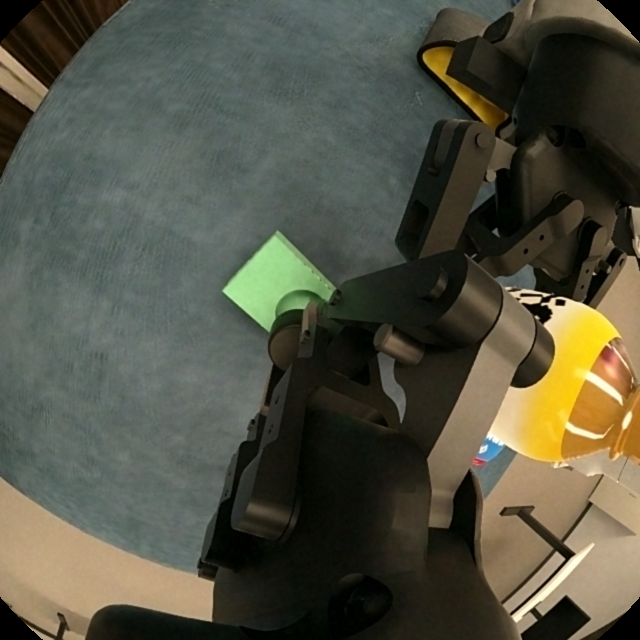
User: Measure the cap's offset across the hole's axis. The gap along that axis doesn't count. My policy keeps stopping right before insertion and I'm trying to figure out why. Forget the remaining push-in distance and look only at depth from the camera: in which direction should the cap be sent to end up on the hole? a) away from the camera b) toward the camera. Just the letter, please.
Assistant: b

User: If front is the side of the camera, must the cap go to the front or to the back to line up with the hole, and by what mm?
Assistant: To the front, 1.6 mm.

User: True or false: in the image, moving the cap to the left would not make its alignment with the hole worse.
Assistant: False
